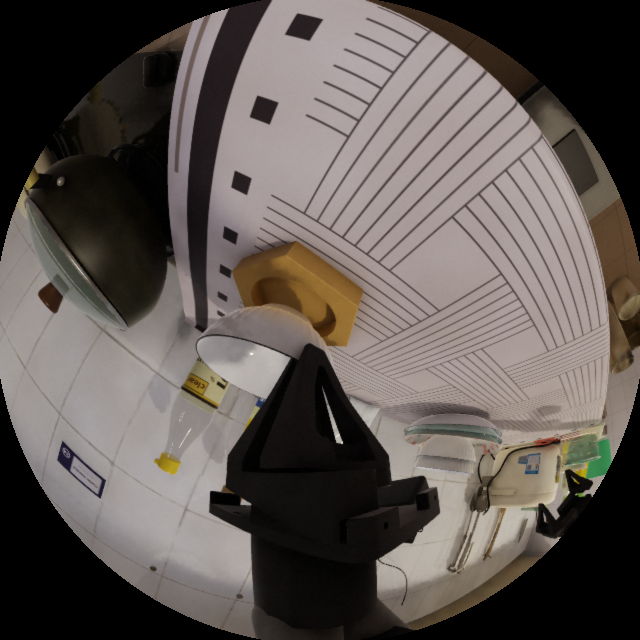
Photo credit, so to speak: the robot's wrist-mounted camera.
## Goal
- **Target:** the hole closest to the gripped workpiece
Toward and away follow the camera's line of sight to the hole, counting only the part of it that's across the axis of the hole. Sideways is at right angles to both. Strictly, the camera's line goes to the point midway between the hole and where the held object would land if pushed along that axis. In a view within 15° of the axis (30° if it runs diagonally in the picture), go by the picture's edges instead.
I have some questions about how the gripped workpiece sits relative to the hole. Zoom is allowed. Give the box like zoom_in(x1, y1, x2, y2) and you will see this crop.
zoom_in(220, 240, 410, 430)
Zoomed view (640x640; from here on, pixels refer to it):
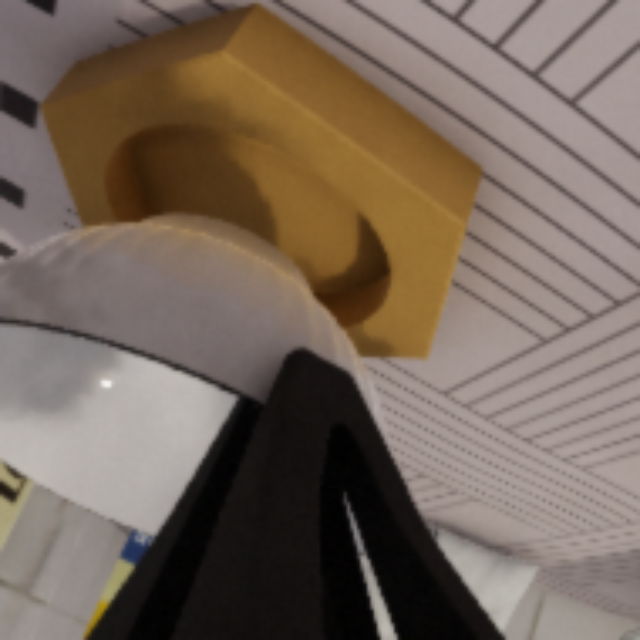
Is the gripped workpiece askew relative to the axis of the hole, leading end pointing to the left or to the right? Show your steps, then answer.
Leading end at (215, 284)
50 mm back along its center line: (149, 451)
If it were straight, that would be at (132, 449)
The difference has a component of 16.0 px to the right
At about 4.24 px/mm, that's 16.0 / 4.24 = 3.8 mm
Its back end leans asin(3.8 / 50) = 4° that way, so its leading end points to the left
Answer: left
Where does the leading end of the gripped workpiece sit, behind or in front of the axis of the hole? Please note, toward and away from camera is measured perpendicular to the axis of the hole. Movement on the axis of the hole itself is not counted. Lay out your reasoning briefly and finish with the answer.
Leading end at (215, 284), hole at (241, 241)
Gap along the axis ≈ 12.5 mm
Pushed straight in, it lands at (233, 248)
Its miss has a component of 10.1 px away from the viewer
Scale that way ≈ 1.91 px/mm
Offset = 10.1 / 1.91 = 5.3 mm
Answer: behind
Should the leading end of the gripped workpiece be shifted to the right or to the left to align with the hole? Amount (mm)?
right, 0.9 mm
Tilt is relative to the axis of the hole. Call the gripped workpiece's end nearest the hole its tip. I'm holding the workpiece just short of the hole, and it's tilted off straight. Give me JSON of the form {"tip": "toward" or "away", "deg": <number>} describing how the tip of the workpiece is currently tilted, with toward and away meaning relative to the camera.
{"tip": "away", "deg": 5}
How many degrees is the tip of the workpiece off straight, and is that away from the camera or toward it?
5°, away from the camera
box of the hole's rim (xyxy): [105, 125, 390, 330]
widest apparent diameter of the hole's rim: 310 px
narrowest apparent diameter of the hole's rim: 167 px
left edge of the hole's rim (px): (105, 169)
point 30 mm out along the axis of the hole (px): (194, 332)
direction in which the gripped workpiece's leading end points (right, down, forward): [0.22, -0.76, 0.60]
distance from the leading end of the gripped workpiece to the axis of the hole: 5.4 mm
